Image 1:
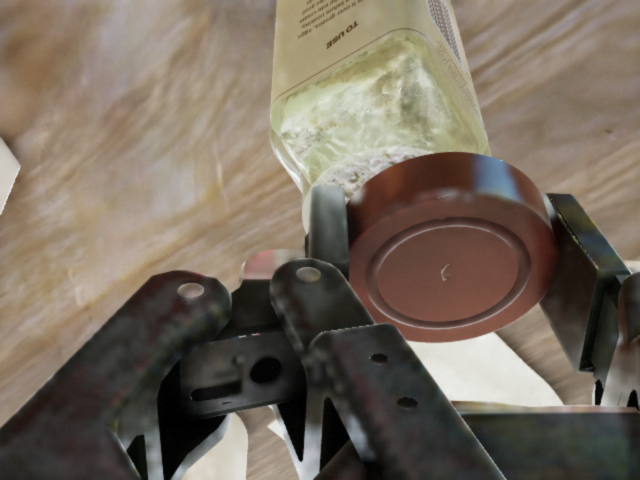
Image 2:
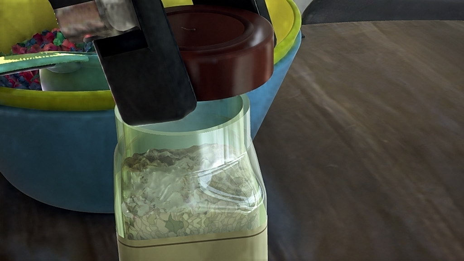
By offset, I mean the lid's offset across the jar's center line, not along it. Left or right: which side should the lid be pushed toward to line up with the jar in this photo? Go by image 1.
left
